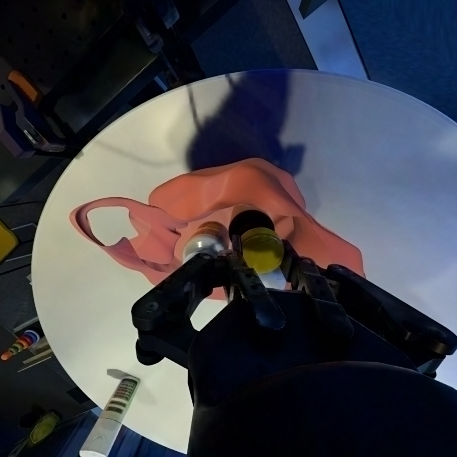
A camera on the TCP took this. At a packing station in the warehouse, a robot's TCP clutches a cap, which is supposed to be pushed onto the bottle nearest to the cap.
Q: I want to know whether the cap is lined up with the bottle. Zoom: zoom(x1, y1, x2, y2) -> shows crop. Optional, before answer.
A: zoom(180, 180, 280, 280)
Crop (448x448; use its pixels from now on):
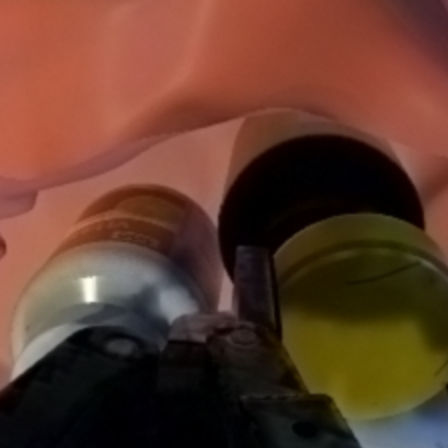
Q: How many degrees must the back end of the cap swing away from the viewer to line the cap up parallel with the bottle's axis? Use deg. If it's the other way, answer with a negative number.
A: -11
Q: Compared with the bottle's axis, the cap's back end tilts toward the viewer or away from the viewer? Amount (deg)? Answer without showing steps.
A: 11 degrees away
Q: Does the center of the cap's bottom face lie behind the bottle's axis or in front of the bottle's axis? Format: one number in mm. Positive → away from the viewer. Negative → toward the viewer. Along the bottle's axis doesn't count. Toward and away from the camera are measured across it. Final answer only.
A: 3.7
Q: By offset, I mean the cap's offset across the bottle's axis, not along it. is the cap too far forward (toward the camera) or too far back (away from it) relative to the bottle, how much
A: too far back, 3.7 mm
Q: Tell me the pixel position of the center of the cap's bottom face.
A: (356, 299)
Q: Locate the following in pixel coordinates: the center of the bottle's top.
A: (326, 278)
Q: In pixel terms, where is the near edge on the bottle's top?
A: (312, 207)
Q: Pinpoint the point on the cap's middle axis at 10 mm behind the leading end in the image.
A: (362, 328)
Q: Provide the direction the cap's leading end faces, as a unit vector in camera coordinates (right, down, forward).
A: [0.03, -0.48, 0.88]
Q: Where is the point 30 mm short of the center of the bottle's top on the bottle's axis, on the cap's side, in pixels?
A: (337, 344)
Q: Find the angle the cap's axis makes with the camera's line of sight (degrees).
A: 35
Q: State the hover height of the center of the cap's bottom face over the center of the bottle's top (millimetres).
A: 4.8
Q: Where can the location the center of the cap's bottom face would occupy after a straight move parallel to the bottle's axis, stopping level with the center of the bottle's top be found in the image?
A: (354, 289)
